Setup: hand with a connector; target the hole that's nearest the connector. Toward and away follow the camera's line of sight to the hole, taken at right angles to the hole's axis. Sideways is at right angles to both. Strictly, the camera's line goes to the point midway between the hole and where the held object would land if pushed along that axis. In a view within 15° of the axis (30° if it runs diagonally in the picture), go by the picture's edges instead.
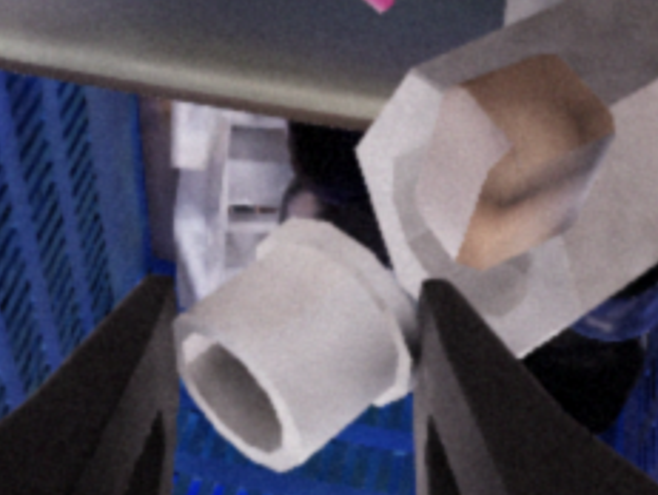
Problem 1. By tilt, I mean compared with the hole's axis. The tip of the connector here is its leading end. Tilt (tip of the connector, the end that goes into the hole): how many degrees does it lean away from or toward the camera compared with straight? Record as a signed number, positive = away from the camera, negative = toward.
4°

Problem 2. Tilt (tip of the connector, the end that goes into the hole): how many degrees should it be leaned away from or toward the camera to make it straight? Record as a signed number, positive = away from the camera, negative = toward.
-4°

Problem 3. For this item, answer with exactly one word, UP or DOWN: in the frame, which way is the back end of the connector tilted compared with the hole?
DOWN

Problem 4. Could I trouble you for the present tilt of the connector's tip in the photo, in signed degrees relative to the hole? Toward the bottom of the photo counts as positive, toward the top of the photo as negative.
-9°
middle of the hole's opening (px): (457, 226)
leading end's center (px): (344, 307)
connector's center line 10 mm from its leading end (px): (281, 357)
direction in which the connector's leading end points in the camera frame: [0.70, -0.38, 0.61]
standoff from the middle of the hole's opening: 0.0183 m
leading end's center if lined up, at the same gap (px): (336, 292)
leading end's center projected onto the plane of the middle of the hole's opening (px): (464, 241)
